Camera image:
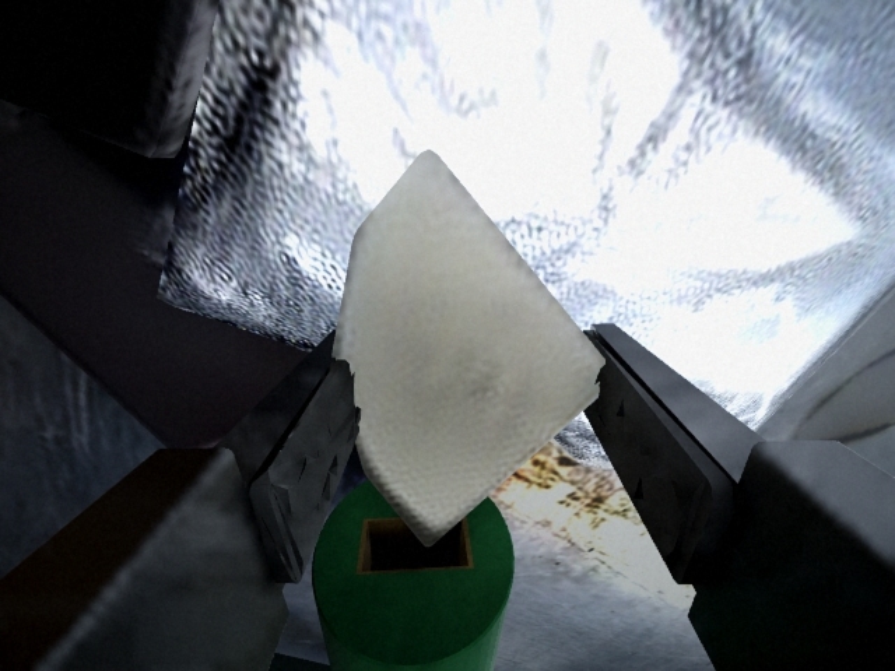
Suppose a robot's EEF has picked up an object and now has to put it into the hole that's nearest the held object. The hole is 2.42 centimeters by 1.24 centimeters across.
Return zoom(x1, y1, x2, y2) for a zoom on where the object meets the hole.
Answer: zoom(160, 161, 670, 671)
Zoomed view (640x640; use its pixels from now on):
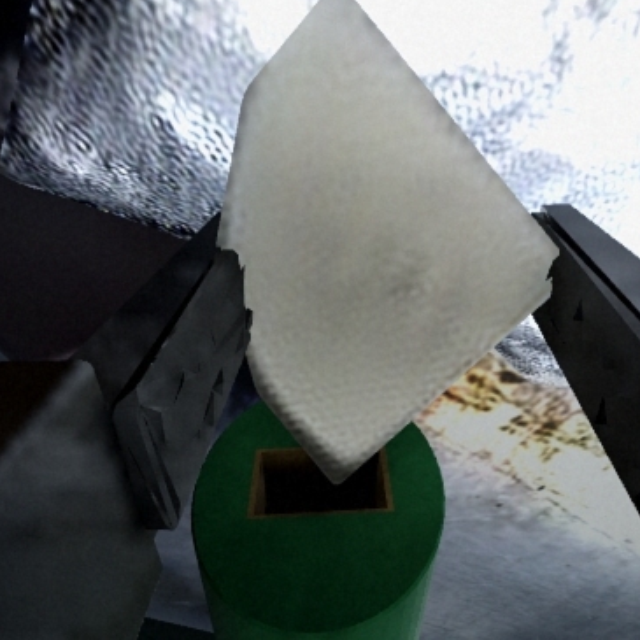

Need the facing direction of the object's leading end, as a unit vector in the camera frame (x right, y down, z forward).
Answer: [-0.05, 0.91, 0.40]

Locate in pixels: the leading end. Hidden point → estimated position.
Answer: (339, 455)

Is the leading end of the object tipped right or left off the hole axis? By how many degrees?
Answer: 1° left

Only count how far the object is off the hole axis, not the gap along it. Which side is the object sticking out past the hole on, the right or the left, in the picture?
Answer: right

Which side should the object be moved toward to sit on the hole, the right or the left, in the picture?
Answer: left

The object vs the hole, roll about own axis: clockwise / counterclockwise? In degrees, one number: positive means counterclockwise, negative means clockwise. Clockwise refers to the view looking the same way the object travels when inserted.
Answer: -7

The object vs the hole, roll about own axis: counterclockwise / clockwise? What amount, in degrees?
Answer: 7° clockwise

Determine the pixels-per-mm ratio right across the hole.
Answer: 5.2

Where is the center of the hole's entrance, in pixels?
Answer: (321, 478)

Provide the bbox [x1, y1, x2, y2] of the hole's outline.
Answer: [253, 446, 387, 515]

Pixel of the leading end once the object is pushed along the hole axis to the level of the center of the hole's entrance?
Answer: (338, 480)

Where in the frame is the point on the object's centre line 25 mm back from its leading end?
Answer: (344, 348)

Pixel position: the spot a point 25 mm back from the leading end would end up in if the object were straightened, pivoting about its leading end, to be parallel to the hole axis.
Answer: (342, 355)

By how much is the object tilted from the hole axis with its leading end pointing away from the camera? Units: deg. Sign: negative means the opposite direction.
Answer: -4

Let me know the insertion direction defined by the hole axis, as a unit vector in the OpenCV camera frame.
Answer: [-0.04, 0.89, 0.46]
